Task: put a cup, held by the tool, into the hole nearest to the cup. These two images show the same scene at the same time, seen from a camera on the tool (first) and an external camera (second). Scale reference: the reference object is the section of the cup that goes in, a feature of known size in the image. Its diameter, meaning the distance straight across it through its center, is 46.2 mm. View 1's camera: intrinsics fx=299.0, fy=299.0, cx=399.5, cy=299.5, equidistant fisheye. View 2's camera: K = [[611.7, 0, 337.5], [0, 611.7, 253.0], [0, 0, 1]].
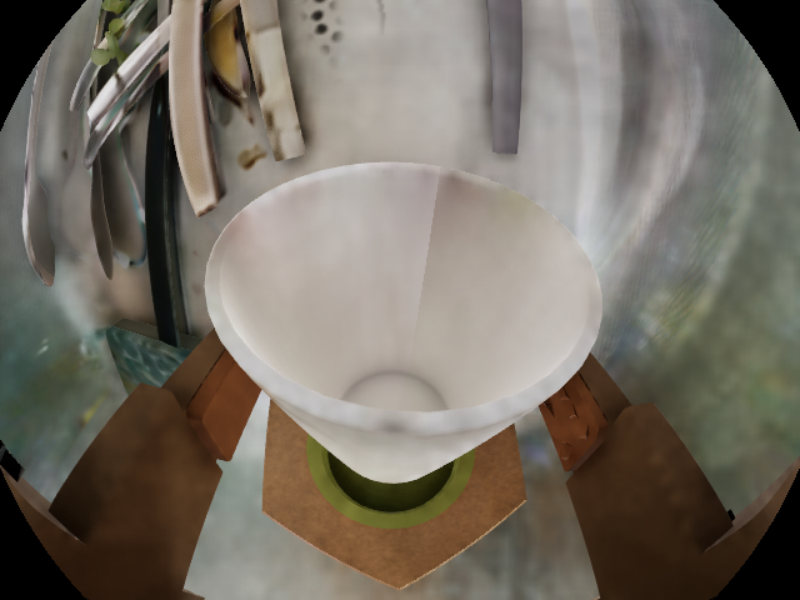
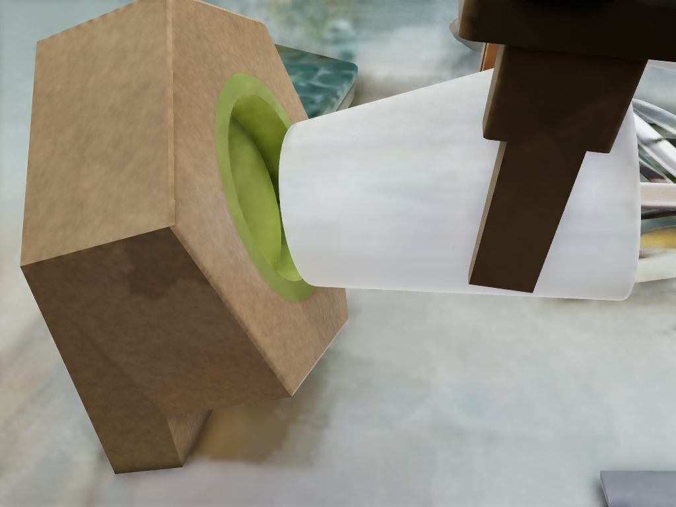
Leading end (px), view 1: [392, 422]
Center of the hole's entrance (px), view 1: [390, 445]
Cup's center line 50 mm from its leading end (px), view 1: [400, 334]
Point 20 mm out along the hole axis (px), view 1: [389, 434]
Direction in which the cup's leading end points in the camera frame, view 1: [-0.05, 0.71, 0.71]
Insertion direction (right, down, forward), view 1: [-0.01, 0.61, 0.80]
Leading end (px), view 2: [307, 205]
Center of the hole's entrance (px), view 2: [277, 187]
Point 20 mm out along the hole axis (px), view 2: [347, 168]
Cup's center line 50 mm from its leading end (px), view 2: [498, 184]
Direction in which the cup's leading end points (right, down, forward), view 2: [-0.96, 0.08, 0.26]
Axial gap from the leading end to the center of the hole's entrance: 5.7 mm
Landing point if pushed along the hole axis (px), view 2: [288, 210]
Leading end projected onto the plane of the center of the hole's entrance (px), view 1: [392, 426]
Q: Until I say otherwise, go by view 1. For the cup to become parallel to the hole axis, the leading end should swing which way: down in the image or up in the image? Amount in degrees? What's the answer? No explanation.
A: Up, 8°
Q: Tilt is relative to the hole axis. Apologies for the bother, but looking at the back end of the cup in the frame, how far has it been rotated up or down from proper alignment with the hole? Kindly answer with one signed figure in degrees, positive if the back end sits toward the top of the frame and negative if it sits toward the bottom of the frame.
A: +8°
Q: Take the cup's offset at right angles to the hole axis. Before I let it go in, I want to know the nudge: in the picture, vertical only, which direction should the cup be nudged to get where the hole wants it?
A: Down
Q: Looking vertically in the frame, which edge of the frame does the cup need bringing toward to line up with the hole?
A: The bottom edge
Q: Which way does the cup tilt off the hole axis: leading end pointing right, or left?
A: Left
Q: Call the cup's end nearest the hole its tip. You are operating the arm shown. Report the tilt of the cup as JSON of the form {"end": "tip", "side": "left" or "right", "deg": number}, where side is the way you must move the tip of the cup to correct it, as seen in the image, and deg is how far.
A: {"end": "tip", "side": "right", "deg": 3}
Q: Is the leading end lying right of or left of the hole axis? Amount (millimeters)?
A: Right, 0.6 mm
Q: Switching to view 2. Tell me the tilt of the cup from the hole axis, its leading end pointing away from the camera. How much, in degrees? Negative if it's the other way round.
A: -2
